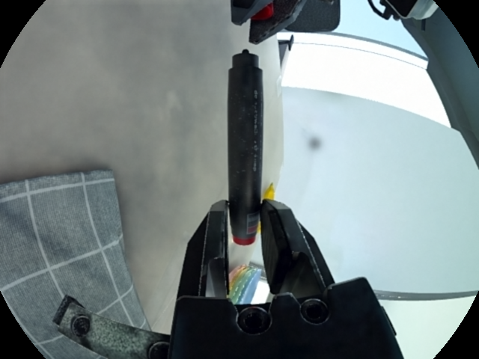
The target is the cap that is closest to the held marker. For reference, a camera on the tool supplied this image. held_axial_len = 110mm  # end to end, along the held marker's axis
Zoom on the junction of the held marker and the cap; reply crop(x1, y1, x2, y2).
crop(160, 0, 330, 170)
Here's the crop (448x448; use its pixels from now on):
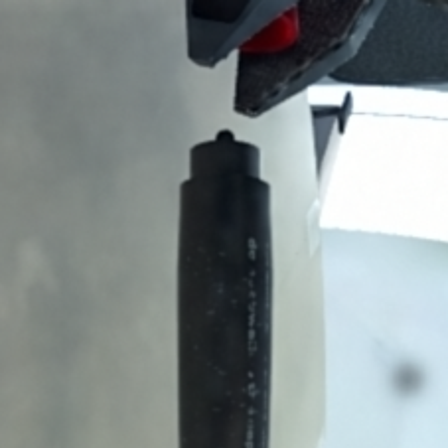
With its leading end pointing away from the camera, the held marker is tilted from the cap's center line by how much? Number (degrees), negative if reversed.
+0.5
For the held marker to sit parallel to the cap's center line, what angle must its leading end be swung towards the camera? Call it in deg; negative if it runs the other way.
+0.5
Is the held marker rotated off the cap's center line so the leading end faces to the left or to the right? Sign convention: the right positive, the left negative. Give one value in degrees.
-5.1
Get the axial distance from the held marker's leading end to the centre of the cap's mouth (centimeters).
2.42 cm
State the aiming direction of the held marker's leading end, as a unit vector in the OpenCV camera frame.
[0.00, -0.96, -0.29]
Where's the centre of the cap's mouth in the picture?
(252, 30)
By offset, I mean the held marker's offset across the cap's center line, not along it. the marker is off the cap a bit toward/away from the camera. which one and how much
away, 3.4 mm
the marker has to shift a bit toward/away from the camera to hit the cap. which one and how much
toward, 3.4 mm
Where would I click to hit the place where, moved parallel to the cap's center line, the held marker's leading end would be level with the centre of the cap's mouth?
(235, 36)
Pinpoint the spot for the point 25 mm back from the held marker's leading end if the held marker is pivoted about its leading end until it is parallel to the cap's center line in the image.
(213, 245)
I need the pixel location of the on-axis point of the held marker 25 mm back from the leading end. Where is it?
(225, 245)
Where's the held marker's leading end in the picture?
(225, 129)
